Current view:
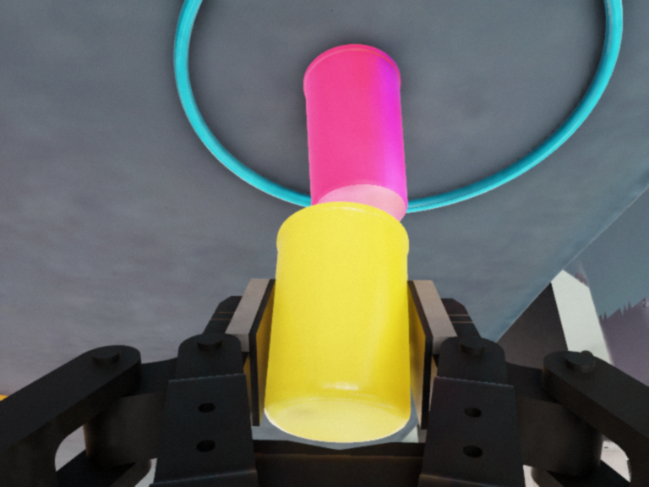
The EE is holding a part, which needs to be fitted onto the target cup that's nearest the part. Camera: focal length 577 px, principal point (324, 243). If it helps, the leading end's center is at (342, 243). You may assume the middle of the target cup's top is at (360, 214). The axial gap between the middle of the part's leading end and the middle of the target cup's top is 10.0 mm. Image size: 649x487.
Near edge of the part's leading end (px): (339, 201)
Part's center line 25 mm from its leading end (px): (339, 321)
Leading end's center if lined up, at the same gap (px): (361, 243)
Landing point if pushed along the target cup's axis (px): (341, 214)
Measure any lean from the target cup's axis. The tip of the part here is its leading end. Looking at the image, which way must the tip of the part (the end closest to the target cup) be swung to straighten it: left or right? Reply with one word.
left
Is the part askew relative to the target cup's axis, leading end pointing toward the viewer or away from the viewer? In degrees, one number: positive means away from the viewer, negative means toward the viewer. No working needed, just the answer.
+5
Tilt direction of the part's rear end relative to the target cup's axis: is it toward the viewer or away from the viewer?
Toward
